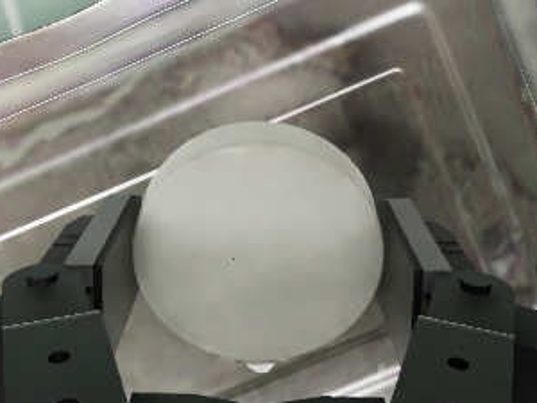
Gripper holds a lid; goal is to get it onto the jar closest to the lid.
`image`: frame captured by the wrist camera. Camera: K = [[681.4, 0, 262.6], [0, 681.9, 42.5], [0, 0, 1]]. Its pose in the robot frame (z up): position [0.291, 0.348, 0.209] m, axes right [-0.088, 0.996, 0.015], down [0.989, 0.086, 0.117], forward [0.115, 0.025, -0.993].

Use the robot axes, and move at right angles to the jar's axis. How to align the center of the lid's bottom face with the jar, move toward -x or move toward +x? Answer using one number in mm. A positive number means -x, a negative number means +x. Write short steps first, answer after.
Move to the right ≈ -0.7 mm, along [-0.10, 0.99, 0.00]
Move away from the viewer ≈ 18.2 mm, along [0.99, 0.10, 0.00]
x: -0.7 × -0.1 + 18.2 × 0.99 = 18.1 mm
Answer: -18.1
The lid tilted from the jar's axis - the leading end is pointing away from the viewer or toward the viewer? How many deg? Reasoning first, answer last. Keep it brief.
If it were straight, the lid would be seen about 22° from end-on
It's seen about 33° from end-on
Its rear end leans 33 - 22 = 11° away from the viewer, so its leading end points toward the viewer
Answer: 11° toward
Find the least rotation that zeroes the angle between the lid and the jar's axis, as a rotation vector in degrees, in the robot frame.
[0, -11, 0]
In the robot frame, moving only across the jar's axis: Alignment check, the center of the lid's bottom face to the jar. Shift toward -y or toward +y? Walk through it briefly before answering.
Move to the right ≈ -0.7 mm, along [-0.10, 0.99, 0.00]
Move away from the viewer ≈ 18.2 mm, along [0.99, 0.10, 0.00]
y: -0.7 × 0.99 + 18.2 × 0.1 = 1.1 mm
Answer: +y
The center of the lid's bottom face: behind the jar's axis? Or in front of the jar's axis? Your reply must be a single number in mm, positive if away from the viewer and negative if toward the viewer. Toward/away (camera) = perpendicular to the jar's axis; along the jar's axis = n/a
-18.2
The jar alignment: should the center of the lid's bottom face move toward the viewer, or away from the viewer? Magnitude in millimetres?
18.2 mm away
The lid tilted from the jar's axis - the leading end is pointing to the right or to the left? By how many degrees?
1° right
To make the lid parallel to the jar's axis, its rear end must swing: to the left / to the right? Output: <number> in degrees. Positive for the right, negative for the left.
1
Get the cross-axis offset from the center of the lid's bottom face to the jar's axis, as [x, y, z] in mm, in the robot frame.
[18.2, 1.1, 0.0]
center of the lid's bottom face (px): (258, 229)
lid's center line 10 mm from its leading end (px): (258, 255)
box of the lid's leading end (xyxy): [140, 121, 376, 325]
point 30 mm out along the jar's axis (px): (256, 345)
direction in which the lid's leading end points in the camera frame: [0.00, -0.30, 0.95]
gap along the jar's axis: 13.4 mm
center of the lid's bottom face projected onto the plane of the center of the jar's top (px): (258, 207)
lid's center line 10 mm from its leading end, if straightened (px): (259, 247)
